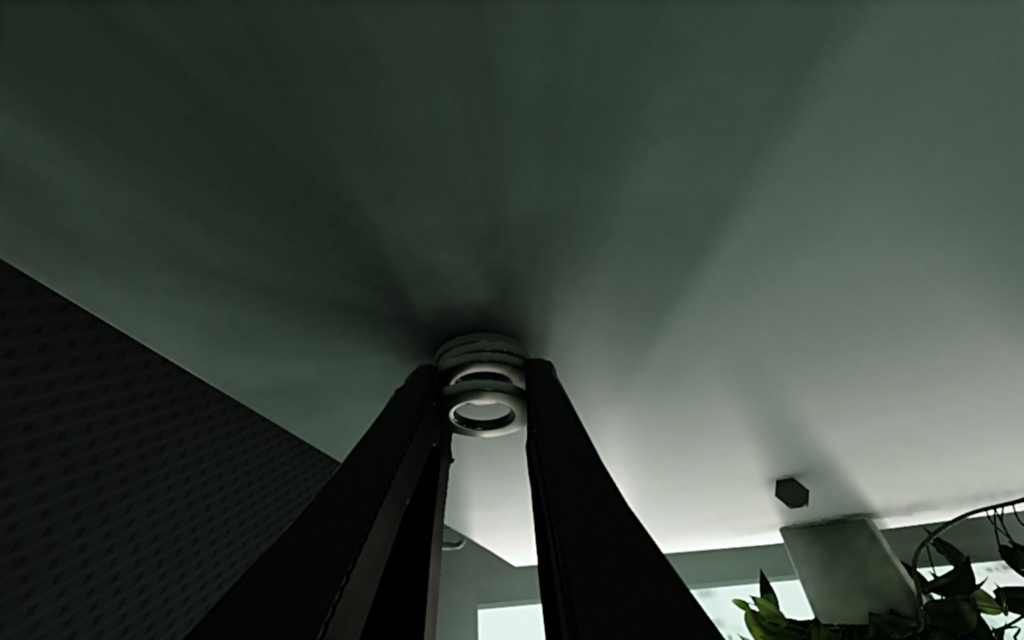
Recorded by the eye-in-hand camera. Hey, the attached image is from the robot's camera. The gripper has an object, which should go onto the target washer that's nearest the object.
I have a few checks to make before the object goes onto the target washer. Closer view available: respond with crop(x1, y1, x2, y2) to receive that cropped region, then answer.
crop(390, 330, 570, 510)
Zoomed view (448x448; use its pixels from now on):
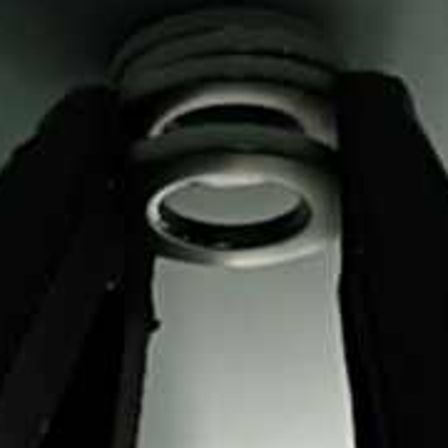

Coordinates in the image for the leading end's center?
(231, 191)

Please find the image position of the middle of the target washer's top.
(231, 139)

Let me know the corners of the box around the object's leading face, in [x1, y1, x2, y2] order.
[101, 121, 358, 246]

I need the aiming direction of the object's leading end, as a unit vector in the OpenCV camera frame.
[-0.03, -0.74, 0.67]

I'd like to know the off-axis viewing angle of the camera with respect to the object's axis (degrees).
62°

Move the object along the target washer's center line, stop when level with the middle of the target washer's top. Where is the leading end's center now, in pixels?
(230, 135)

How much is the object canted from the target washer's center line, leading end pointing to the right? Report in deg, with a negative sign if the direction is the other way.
2

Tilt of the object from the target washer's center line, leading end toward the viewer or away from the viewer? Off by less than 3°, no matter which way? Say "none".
away

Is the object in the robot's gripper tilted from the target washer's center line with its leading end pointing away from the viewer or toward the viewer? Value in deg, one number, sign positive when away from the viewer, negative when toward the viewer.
5

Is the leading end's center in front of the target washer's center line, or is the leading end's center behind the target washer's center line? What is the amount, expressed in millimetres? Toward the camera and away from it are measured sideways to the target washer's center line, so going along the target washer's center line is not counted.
in front, 1 mm

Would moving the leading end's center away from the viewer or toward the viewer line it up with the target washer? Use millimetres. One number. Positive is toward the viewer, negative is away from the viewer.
-1

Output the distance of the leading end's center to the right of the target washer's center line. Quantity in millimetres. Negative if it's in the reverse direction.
0
